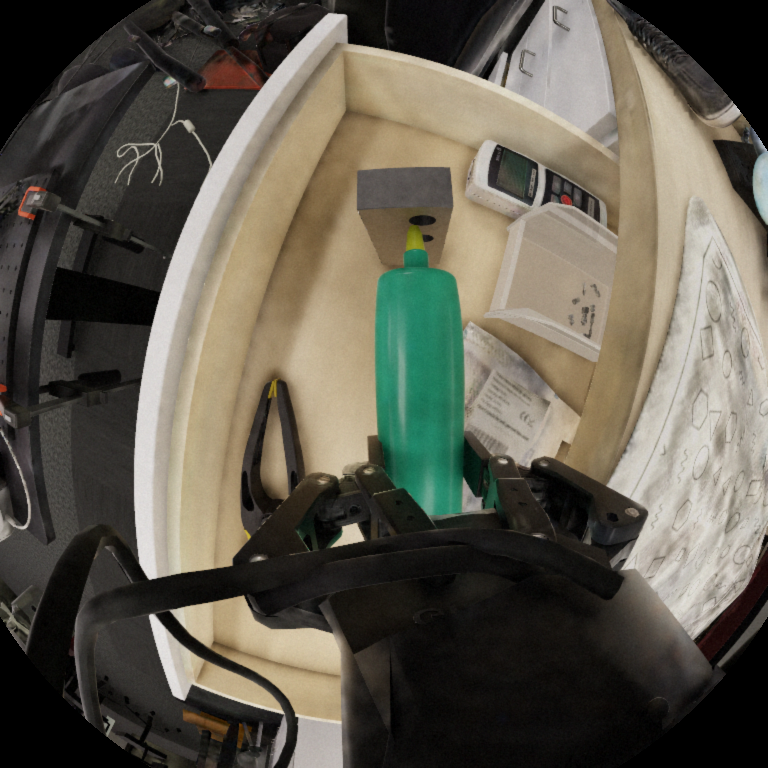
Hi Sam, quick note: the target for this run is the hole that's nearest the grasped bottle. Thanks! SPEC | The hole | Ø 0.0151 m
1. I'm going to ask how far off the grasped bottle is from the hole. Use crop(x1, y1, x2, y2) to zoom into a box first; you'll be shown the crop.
crop(360, 210, 490, 340)
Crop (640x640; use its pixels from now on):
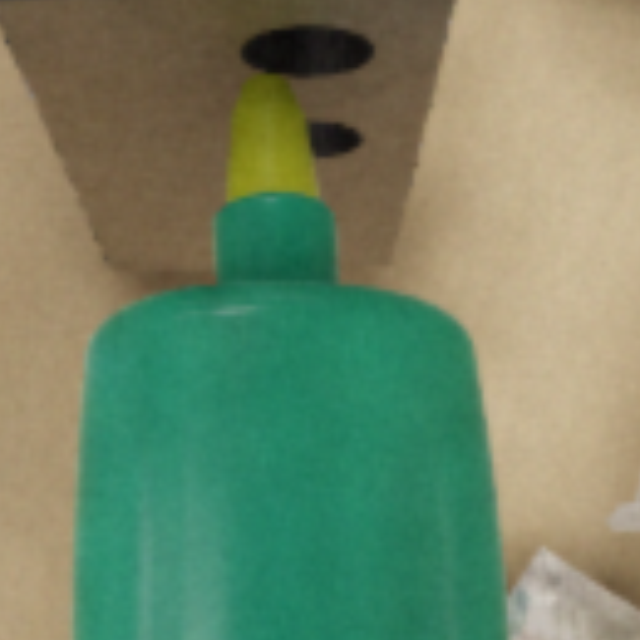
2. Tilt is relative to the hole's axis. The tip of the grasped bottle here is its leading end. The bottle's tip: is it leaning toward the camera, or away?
away
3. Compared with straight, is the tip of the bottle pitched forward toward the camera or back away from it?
The tip is pitched back away from the camera.
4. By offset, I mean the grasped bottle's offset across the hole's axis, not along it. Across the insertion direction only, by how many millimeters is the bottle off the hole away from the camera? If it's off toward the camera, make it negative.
+2 mm
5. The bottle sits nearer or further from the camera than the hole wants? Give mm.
Further, 2 mm.
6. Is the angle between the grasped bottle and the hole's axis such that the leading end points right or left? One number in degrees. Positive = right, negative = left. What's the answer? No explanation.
-2
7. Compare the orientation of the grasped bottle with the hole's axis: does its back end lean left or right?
right
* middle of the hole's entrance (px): (307, 52)
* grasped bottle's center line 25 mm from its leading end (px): (277, 281)
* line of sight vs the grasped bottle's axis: 62°
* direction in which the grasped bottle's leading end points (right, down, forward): [-0.03, -1.00, -0.02]
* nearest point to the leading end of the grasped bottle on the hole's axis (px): (308, 74)
